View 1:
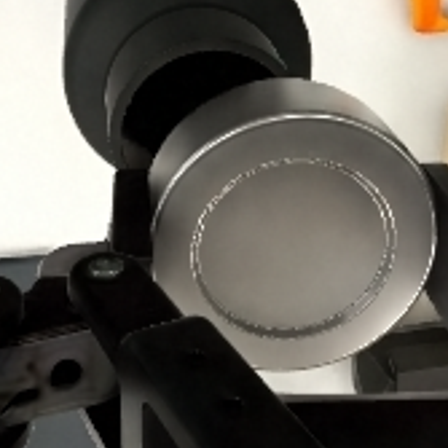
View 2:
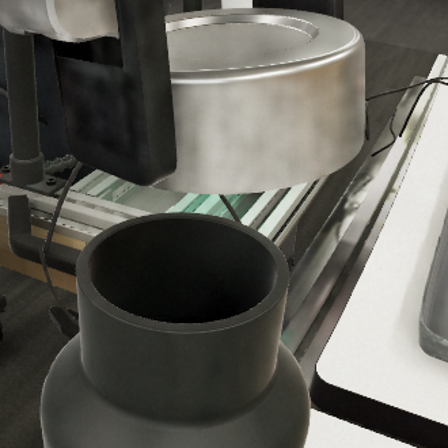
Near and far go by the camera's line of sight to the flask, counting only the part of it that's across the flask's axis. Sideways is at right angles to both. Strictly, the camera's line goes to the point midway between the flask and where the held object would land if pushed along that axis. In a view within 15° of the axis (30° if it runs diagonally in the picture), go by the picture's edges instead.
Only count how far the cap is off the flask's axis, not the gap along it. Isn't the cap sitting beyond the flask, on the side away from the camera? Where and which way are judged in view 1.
Yes

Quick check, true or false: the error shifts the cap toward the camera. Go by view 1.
False

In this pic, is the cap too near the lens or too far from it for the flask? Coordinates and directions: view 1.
Too far

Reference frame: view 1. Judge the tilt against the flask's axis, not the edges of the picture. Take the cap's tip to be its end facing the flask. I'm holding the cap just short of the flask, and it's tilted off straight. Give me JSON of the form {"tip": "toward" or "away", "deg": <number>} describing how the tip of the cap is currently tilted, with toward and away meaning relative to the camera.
{"tip": "away", "deg": 5}

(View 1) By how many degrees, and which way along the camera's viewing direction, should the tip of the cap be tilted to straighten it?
5° toward the camera

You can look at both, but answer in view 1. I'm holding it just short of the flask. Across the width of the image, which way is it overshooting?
To the right.

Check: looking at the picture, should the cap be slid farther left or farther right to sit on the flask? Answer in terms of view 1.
Farther left
